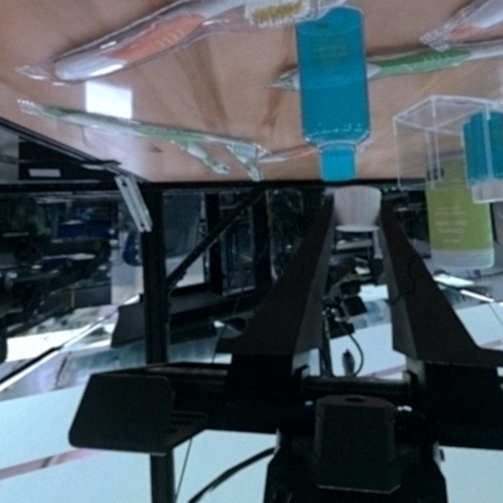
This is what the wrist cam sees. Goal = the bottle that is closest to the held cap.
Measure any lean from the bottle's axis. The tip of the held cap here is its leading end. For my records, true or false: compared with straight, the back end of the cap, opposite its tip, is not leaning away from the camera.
True

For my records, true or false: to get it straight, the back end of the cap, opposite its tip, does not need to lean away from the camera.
False

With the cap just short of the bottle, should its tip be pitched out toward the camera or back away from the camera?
Out toward the camera

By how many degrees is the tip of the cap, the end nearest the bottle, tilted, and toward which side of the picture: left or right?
4° to the right

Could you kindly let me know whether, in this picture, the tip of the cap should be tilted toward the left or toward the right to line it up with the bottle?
The tip should be tilted toward the left.

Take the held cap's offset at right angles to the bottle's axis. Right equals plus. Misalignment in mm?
8.8 mm
